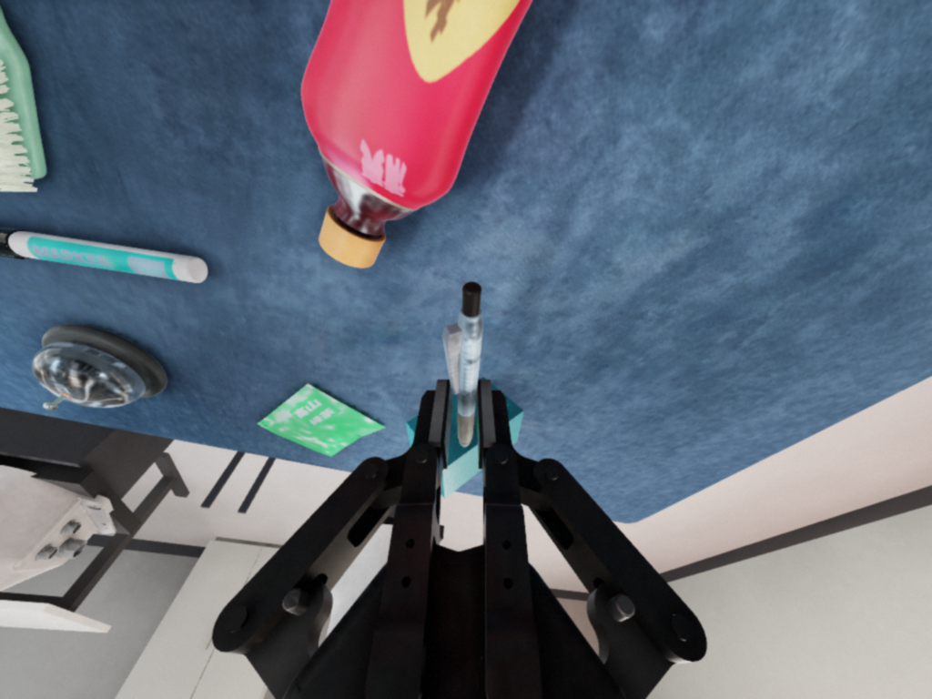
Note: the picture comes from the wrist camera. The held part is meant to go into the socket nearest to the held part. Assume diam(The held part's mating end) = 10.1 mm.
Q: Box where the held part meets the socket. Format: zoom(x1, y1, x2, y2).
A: zoom(400, 400, 500, 500)
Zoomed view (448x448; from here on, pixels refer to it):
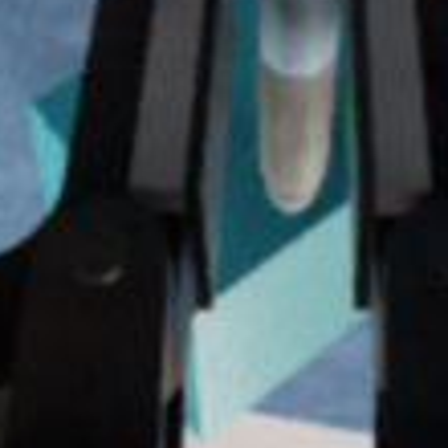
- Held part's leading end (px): (291, 199)
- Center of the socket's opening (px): (292, 161)
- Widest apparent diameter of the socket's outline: 81 px
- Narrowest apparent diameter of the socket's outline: 70 px
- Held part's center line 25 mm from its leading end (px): (294, 137)
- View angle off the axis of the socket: 33 degrees
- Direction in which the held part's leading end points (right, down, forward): [-0.02, 0.62, 0.79]
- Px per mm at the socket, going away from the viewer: 5.2
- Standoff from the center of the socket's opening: 3.1 mm
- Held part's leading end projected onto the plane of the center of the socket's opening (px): (291, 210)
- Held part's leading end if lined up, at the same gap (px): (292, 151)
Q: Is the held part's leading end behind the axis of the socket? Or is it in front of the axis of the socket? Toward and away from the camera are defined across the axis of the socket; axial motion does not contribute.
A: In front
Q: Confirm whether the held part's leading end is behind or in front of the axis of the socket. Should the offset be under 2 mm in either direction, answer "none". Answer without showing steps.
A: In front
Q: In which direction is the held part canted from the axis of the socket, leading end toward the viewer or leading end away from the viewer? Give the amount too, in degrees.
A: 12 degrees away
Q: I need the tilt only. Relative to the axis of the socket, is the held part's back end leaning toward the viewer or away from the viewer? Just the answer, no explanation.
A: Toward
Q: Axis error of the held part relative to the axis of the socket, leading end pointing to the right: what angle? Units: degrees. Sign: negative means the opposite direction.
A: -1
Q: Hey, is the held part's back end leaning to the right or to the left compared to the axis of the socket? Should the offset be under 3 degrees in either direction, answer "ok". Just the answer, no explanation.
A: ok
